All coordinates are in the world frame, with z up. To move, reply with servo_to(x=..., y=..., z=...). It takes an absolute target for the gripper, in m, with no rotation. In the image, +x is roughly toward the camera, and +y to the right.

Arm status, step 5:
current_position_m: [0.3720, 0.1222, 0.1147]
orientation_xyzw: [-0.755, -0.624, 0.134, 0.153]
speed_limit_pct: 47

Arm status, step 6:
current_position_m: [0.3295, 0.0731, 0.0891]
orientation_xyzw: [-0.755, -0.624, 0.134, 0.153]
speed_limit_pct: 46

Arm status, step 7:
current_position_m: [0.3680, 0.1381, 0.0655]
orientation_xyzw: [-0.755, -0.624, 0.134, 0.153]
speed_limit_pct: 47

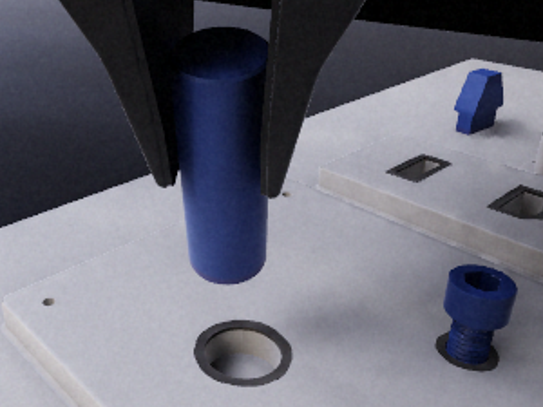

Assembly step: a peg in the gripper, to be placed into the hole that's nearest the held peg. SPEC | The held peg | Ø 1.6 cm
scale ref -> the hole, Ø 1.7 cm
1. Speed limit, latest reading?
47%
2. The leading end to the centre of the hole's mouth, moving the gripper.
servo_to(x=0.3683, y=0.1419, z=0.0404)
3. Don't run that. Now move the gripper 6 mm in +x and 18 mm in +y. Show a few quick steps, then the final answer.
Now at [0.3680, 0.1381, 0.0655]
Move by [0.0060, 0.0180, 0.0000]
x: 0.3680 + 0.0060 = 0.3740
y: 0.1381 + 0.0180 = 0.1561
z: 0.0655 + 0.0000 = 0.0655
So: servo_to(x=0.3740, y=0.1561, z=0.0655)
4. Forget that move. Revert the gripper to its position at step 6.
servo_to(x=0.3295, y=0.0731, z=0.0891)
